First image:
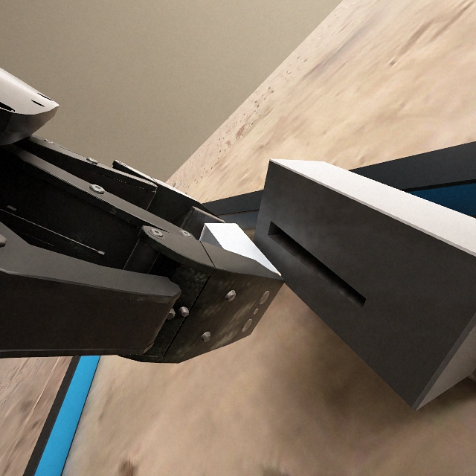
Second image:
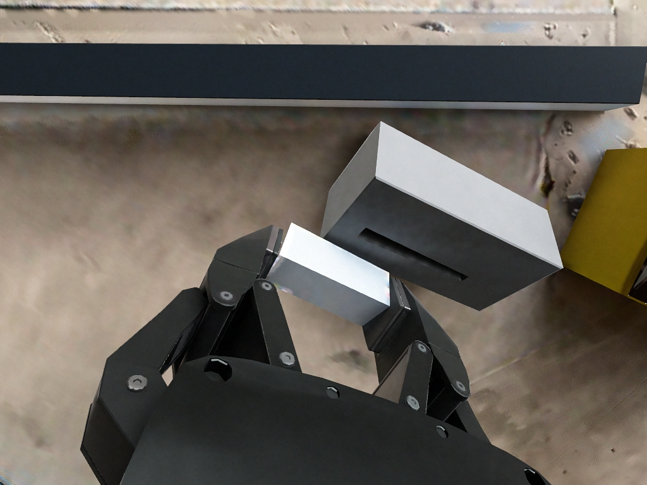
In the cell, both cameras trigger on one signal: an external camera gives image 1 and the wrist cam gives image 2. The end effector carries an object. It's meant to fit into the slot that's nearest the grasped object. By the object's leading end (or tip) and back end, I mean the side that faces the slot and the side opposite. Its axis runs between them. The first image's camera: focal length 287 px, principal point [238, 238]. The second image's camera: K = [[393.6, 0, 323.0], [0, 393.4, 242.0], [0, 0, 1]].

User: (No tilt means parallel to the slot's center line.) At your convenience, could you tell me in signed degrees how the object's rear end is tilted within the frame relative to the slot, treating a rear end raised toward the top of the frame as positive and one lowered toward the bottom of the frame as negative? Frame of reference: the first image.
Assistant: +9°

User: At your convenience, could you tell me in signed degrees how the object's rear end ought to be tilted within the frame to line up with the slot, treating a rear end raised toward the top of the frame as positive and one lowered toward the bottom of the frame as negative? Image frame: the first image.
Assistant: -9°

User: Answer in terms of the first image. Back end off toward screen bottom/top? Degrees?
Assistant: Toward screen top, 9°

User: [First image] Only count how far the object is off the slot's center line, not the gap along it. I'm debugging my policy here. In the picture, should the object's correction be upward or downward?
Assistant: Downward

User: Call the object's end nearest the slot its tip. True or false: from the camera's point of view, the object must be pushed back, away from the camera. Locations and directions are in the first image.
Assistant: False
